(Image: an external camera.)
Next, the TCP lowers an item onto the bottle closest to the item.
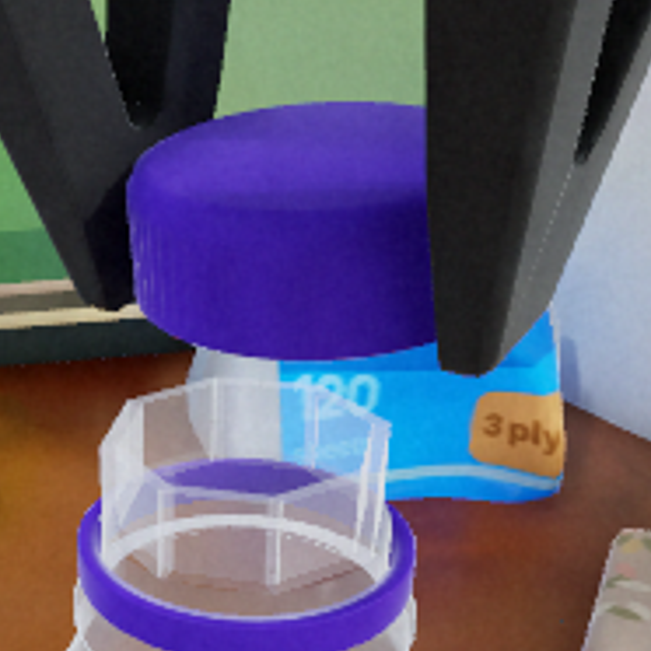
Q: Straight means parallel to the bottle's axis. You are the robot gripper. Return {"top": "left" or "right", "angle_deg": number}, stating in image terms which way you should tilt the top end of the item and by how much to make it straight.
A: {"top": "right", "angle_deg": 2.2}

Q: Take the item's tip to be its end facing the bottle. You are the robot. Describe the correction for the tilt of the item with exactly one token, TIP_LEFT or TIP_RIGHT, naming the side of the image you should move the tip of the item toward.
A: TIP_LEFT

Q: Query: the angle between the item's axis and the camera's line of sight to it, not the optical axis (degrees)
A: 66.6°

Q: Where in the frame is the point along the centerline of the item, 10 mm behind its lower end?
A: (315, 168)

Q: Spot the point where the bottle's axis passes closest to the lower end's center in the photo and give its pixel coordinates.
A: (249, 311)

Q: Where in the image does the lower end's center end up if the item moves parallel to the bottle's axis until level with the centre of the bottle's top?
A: (305, 403)

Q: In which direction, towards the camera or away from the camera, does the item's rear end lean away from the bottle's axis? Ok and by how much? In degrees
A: Towards, 3.6°

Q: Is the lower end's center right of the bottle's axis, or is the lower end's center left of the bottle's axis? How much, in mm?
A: Right, 4.9 mm

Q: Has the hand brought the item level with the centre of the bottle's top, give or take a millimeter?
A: No

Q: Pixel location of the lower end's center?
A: (312, 283)

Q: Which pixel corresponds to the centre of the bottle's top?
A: (245, 433)

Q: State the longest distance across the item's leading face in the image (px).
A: 367 px

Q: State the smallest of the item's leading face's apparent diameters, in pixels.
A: 142 px

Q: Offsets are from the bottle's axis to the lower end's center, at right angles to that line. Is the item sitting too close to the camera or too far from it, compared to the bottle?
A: Too far
